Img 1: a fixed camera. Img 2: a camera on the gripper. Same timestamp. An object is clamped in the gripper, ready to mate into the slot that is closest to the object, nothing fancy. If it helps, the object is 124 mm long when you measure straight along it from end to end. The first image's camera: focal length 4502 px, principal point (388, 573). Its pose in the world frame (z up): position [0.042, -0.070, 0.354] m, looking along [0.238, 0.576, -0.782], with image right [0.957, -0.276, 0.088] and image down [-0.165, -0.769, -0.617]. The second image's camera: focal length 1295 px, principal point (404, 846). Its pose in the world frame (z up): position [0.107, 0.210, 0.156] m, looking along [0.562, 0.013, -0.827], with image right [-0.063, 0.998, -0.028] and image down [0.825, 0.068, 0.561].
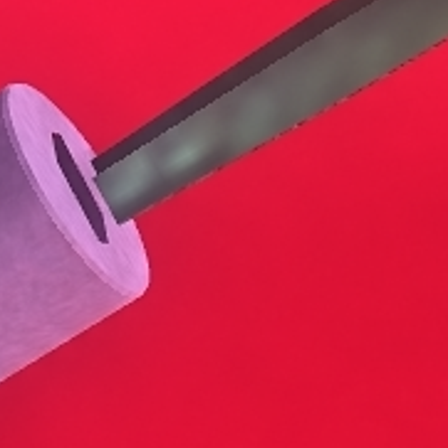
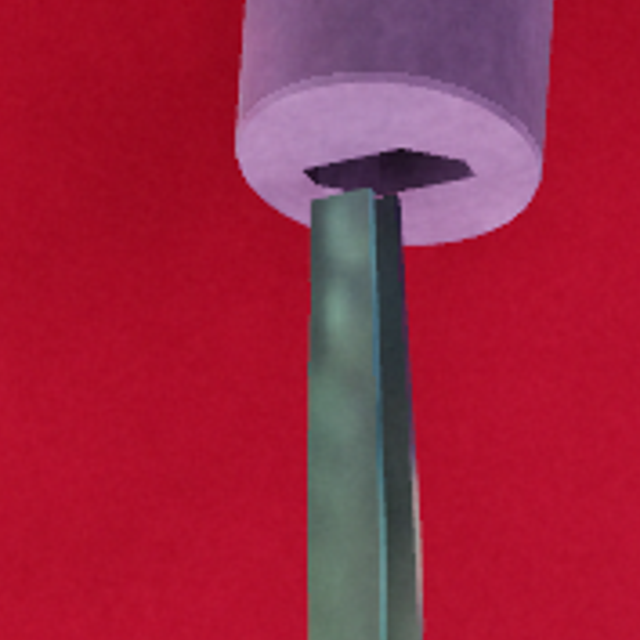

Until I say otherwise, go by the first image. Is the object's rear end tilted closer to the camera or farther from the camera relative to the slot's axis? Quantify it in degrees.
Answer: Farther, 8 deg
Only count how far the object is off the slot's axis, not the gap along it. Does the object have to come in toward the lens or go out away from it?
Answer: out
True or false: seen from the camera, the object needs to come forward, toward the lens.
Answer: False
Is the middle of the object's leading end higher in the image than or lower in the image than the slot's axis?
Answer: Lower
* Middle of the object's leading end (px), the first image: (102, 195)
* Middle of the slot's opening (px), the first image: (79, 187)
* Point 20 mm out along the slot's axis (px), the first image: (257, 77)
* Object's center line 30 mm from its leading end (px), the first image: (378, 26)
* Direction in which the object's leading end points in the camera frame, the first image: [-0.85, 0.51, 0.12]
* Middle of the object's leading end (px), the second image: (354, 195)
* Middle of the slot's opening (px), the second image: (388, 173)
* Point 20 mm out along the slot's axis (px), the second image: (370, 435)
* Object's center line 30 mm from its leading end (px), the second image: (364, 598)
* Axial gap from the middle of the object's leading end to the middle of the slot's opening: 1.9 mm
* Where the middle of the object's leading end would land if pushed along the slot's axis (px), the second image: (356, 169)
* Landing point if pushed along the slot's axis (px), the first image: (85, 205)
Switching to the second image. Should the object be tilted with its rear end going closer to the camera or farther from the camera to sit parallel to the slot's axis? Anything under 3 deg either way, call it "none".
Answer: Closer
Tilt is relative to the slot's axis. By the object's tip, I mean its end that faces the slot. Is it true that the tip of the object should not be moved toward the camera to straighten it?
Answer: Yes
